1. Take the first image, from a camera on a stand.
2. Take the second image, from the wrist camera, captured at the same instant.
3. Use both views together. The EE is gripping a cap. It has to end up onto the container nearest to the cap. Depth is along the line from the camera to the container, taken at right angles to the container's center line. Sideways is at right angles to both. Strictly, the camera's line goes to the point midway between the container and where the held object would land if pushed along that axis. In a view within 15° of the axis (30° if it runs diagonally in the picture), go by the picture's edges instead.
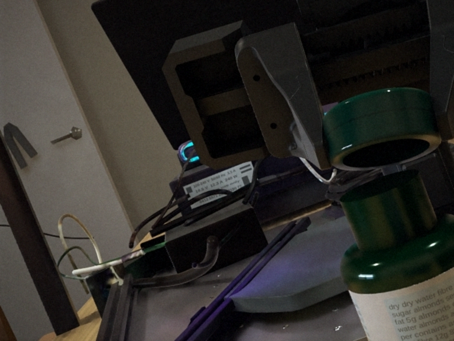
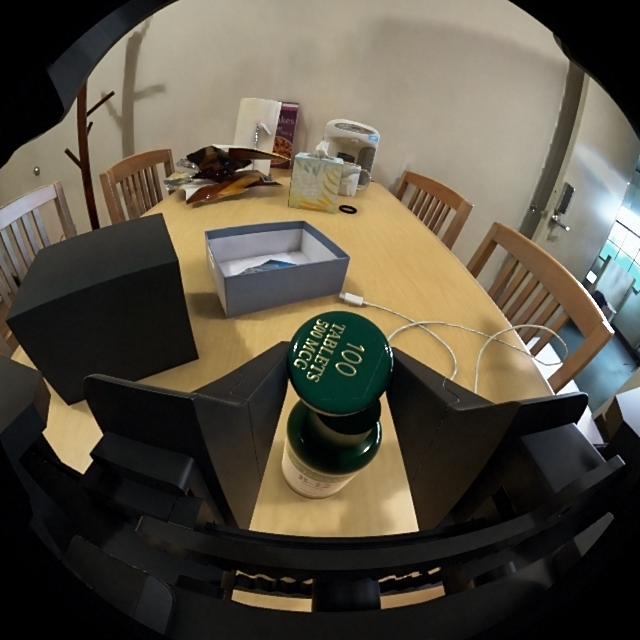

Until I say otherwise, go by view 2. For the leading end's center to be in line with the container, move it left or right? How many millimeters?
right, 10.0 mm
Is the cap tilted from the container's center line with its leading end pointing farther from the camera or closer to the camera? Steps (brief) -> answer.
Leading end at (337, 369)
10 mm back along its center line: (339, 364)
If it were straight, that would be at (342, 354)
The difference has a component of 8.2 px closer to the camera
At about 1.9 px/mm, that's 8.2 / 1.9 = 4.3 mm
Its tail end leans asin(4.3 / 10) = 25° that way, so its leading end points farther from the camera
Final answer: farther
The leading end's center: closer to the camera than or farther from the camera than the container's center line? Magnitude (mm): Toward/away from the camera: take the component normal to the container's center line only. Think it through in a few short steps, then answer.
View 2: leading end at (337, 369), container at (348, 403)
View 1: leading end at (385, 153), container at (378, 185)
Let g be the gap along the axis, d the offset away from view 2's camera, and s the offset to the right in view 2
s ≈ -10.0 mm
In view 2 it looks 10.7 mm out along the axis: 0.56 g + 0.83 d + 0.06 s = 10.7
In view 1 it looks 9.7 mm out along the axis: 0.98 g - 0.17 d + 0.08 s = 9.7
Solving: g = 11.7 mm, d = 5.7 mm
Final answer: farther, 5.7 mm
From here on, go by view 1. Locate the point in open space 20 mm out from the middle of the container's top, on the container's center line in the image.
(359, 135)
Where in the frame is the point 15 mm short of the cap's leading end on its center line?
(377, 114)
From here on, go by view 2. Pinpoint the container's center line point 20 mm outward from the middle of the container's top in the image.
(360, 377)
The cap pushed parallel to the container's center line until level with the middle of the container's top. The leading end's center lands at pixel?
(331, 385)
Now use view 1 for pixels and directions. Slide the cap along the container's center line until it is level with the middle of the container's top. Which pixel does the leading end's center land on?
(397, 184)
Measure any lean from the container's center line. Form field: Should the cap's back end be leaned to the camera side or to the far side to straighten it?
The back end should be leaned 24° to the camera side.
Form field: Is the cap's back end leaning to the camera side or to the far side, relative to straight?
The back end leans 24° to the far side.
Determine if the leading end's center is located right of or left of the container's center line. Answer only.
right
